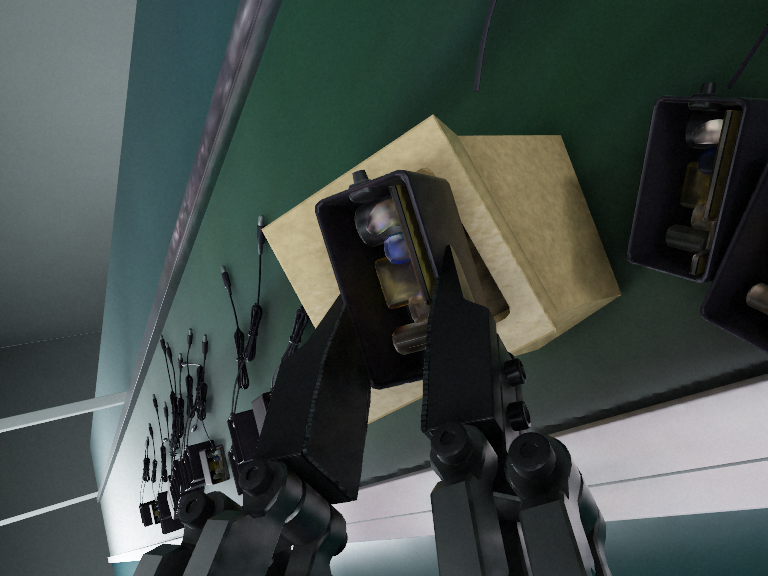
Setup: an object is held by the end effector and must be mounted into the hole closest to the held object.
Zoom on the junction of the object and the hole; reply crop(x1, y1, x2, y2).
crop(250, 100, 610, 460)
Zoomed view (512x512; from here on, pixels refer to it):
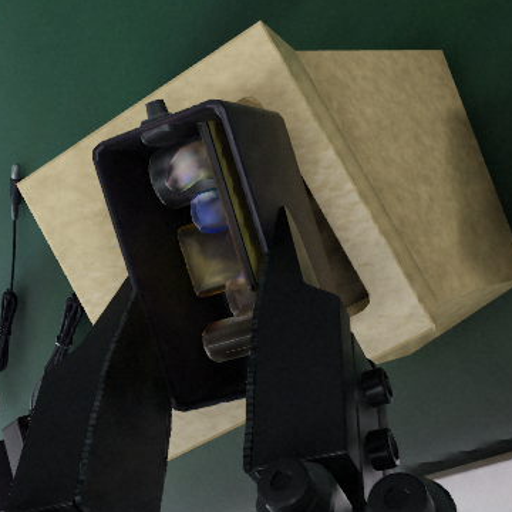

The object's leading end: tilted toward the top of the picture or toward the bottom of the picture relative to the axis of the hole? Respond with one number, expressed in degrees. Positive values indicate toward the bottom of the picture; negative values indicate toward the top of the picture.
-1

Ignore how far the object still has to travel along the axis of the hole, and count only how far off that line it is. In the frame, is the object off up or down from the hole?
down

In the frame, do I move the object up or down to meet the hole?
up

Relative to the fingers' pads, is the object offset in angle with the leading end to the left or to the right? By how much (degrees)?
0°

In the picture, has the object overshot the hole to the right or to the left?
It has overshot to the right.

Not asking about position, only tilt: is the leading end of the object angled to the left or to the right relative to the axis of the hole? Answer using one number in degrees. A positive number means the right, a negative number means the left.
+4

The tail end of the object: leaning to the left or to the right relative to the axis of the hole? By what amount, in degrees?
Left, 4°

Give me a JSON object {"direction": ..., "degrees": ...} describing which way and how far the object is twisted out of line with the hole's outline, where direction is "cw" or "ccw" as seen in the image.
{"direction": "cw", "degrees": 12}

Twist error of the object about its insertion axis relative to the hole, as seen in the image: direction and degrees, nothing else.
clockwise 12°
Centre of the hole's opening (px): (256, 229)
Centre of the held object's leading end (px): (259, 239)
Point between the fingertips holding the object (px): (222, 233)
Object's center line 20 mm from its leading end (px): (231, 249)
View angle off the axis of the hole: 13°

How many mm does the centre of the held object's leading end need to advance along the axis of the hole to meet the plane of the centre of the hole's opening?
Can't tell exactly from nearly end-on: roughly 0 to 8 mm. A look from the side would settle it.
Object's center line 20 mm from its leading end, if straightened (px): (237, 247)
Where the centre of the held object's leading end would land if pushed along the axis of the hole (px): (260, 239)
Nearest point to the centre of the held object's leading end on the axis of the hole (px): (255, 230)
